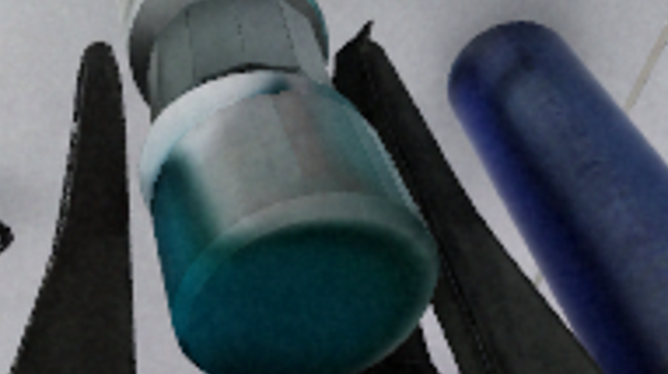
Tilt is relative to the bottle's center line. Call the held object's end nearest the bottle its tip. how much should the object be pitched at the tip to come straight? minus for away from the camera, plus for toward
-3°

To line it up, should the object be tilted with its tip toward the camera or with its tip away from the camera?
Tilt it 3° with its tip away from the camera.

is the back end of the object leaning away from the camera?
yes

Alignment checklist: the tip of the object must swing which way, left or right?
right

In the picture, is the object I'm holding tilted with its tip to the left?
Yes
